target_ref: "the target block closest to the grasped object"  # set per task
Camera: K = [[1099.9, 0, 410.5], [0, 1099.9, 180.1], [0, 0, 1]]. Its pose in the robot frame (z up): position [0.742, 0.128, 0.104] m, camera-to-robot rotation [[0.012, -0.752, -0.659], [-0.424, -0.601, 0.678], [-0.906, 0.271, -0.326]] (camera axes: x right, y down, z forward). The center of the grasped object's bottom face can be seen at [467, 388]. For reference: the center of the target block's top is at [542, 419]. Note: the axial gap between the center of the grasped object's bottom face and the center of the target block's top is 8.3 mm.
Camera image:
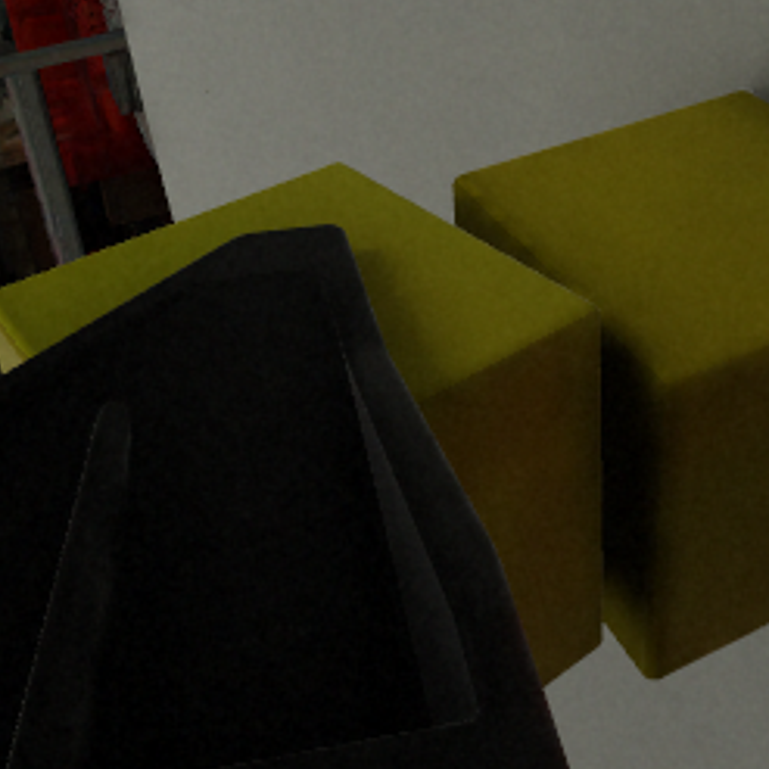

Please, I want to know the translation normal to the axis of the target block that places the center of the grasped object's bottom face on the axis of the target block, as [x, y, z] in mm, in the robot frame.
[-4.3, -5.5, 0.0]
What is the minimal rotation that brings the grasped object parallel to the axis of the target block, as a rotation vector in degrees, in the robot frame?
[-11, -4, 0]
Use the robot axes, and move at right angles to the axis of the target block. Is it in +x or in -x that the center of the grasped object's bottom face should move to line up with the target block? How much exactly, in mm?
4.3 mm -x
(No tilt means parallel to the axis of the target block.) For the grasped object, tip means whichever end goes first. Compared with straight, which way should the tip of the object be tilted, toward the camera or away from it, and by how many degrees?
Toward the camera, 10°
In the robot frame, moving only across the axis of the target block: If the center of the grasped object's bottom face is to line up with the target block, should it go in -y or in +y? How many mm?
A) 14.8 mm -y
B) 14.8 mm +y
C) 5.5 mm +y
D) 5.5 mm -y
D
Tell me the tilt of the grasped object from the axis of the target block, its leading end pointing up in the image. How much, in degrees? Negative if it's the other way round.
+7
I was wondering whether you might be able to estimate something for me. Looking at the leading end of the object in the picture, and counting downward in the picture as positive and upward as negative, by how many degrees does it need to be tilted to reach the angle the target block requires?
+7°
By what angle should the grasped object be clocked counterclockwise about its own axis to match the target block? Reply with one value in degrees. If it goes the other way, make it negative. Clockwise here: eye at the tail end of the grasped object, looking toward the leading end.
-4
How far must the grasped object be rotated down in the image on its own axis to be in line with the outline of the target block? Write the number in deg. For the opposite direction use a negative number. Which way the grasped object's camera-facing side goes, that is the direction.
+4
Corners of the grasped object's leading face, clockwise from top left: [340, 156], [606, 303], [607, 646], [376, 444]
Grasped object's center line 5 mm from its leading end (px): [436, 405]
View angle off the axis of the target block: 69°
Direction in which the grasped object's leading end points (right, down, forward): [0.80, -0.32, 0.50]
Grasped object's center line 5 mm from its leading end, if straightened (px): [431, 401]
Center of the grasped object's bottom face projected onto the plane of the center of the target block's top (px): [523, 367]
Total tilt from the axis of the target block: 12°
